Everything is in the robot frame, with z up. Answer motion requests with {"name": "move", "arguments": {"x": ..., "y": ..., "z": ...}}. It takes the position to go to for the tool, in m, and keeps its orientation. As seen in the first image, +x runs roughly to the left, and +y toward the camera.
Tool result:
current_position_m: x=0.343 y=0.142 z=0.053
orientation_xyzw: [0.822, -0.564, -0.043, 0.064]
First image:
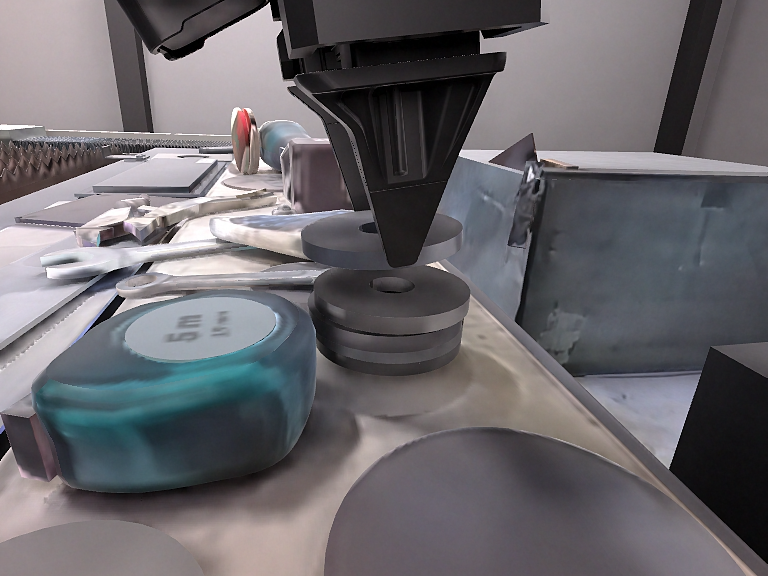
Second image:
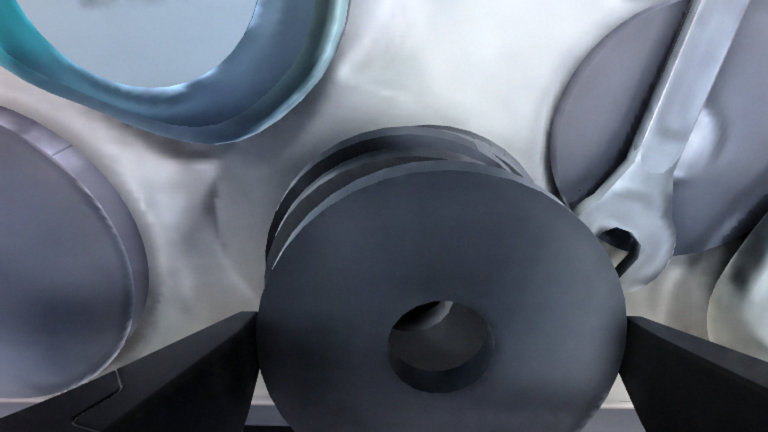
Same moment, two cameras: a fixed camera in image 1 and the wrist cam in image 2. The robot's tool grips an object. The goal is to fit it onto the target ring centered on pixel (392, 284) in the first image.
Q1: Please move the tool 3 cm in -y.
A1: {"name": "move", "arguments": {"x": 0.343, "y": 0.112, "z": 0.053}}
